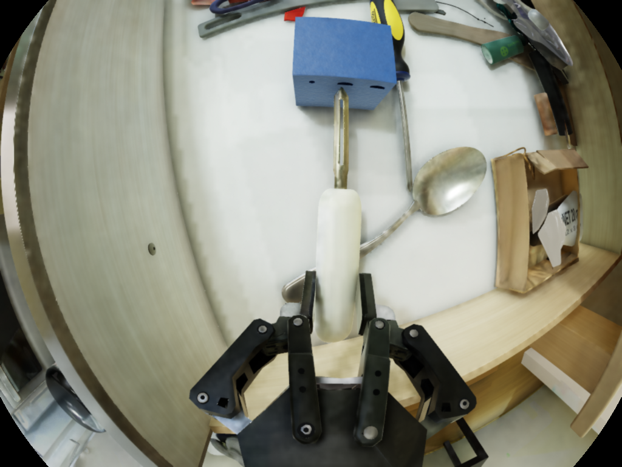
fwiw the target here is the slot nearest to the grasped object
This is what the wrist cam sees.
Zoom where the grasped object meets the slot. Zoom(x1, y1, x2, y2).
zoom(290, 50, 390, 150)
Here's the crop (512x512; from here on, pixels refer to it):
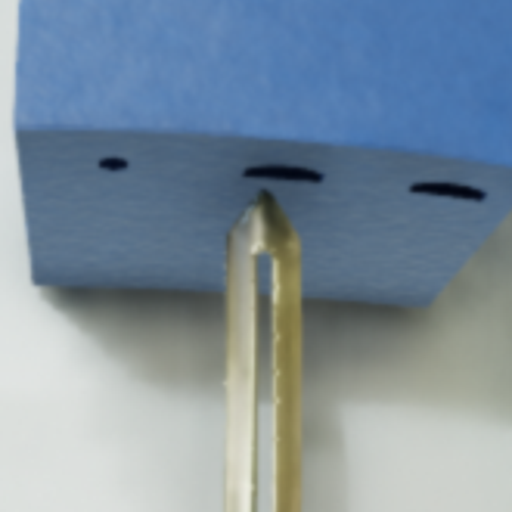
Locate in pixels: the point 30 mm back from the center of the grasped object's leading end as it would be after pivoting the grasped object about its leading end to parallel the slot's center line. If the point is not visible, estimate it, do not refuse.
(265, 399)
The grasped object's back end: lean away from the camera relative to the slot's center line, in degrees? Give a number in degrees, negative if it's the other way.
0.8
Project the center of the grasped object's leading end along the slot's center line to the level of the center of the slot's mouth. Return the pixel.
(264, 178)
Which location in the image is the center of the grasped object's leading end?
(264, 190)
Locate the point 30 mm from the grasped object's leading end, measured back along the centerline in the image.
(263, 400)
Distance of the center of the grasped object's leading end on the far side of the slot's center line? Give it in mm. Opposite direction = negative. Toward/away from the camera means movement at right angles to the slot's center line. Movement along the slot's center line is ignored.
1.9
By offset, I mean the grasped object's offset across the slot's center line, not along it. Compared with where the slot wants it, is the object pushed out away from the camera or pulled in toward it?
Pushed out
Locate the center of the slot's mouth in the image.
(284, 172)
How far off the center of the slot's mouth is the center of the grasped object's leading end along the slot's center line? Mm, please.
1.9 mm
